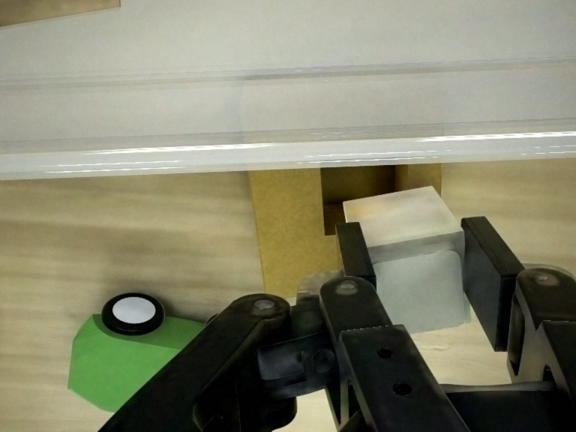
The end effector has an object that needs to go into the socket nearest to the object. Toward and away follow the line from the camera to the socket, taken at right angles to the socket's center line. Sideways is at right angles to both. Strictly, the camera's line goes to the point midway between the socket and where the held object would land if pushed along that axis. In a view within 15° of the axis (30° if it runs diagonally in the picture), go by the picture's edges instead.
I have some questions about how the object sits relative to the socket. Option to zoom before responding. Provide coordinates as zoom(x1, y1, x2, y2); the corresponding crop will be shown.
zoom(270, 130, 530, 390)
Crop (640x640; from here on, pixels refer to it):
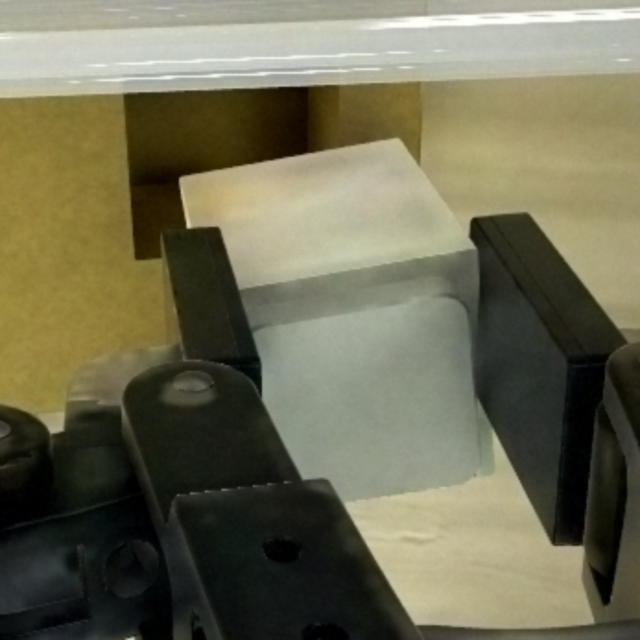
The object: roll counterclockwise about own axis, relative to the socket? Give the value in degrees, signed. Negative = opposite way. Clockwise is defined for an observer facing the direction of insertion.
6
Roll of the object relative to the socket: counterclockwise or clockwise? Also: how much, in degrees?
Counterclockwise, 6°
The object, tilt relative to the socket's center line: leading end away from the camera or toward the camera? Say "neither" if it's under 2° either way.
Away
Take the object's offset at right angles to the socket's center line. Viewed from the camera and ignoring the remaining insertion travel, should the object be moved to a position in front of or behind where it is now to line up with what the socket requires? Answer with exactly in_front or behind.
in_front
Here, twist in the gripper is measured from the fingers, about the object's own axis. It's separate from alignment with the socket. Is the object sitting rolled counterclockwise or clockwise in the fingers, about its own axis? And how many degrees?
Counterclockwise, 7°
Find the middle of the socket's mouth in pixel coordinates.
[233, 162]
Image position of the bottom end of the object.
[301, 255]
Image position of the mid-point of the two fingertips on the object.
[336, 297]
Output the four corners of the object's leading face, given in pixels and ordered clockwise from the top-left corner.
[178, 176], [399, 136], [419, 331], [210, 366]
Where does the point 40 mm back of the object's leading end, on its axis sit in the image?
[358, 394]
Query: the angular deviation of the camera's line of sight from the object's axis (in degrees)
27°
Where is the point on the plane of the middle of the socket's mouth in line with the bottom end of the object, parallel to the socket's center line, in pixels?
[281, 197]
